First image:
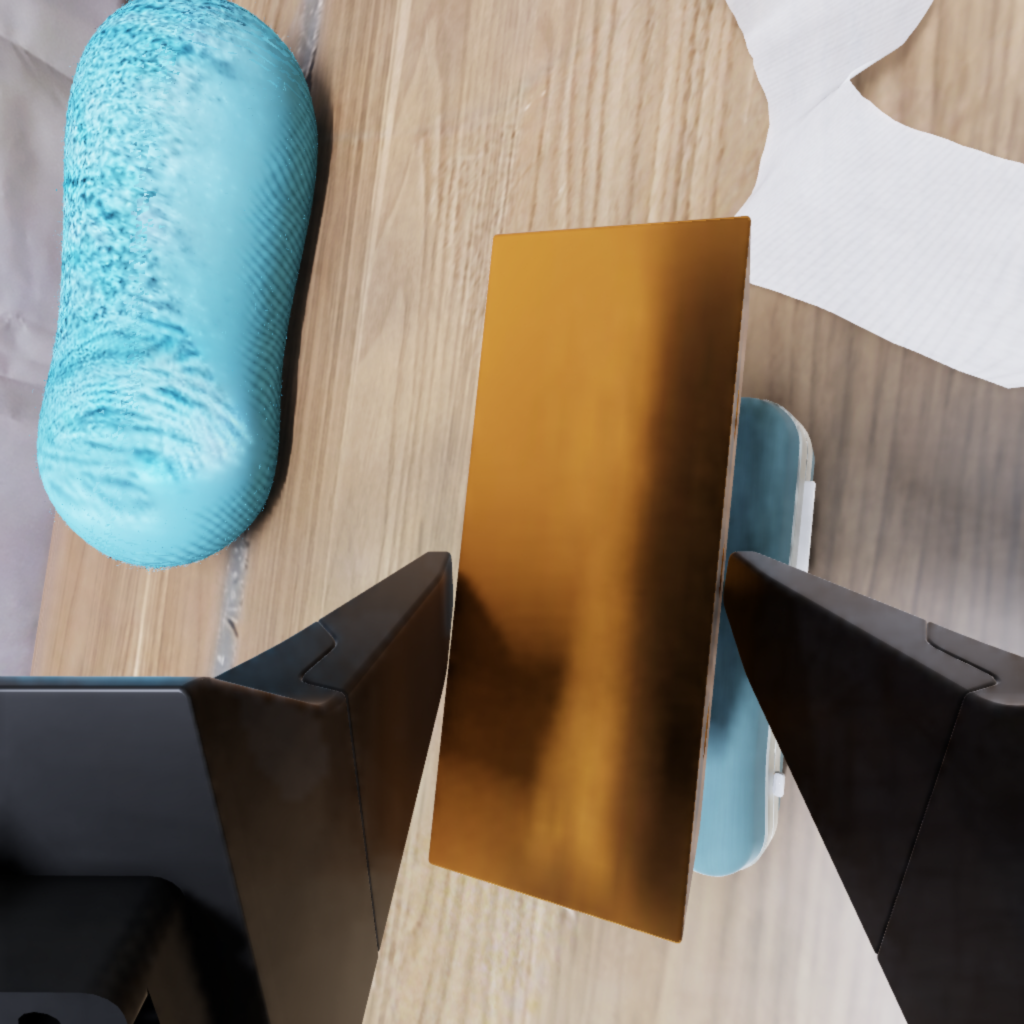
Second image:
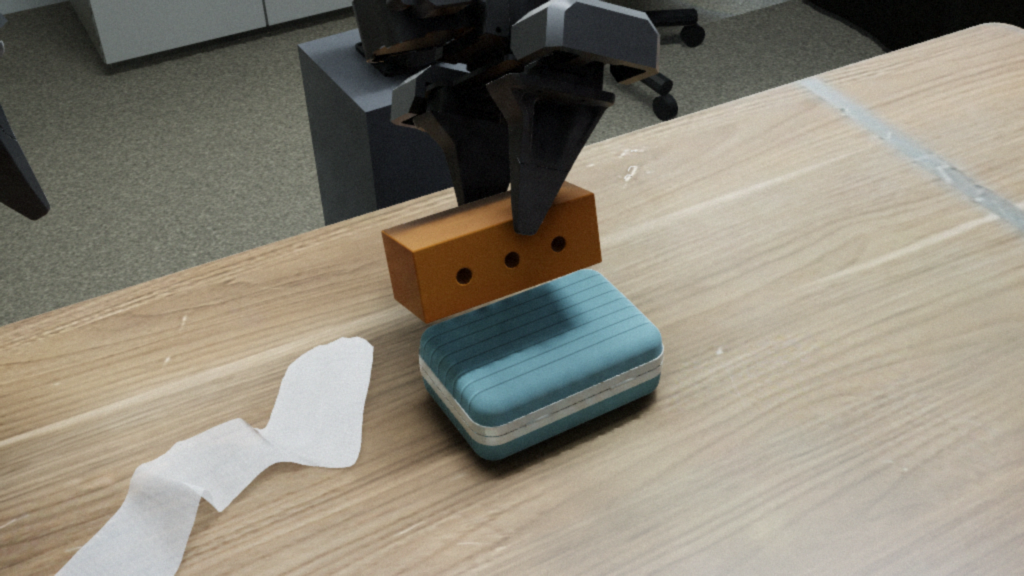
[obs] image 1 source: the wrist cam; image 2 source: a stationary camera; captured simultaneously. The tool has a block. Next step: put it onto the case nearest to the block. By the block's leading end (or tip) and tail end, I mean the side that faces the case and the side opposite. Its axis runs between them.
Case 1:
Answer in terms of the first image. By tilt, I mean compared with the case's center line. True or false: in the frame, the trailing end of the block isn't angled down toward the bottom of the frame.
False
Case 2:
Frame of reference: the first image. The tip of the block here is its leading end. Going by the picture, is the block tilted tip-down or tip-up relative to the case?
tip-up
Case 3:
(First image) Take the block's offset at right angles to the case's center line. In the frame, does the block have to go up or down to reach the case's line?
It has to go down in the frame.
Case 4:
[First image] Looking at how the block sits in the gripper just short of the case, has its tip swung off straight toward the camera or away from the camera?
Its tip has swung 15° away from the camera.
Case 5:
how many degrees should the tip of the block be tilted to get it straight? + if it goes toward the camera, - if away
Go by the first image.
+15°
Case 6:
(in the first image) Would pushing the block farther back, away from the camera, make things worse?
No
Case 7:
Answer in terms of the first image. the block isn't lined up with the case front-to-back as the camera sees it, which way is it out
forward, toward the camera
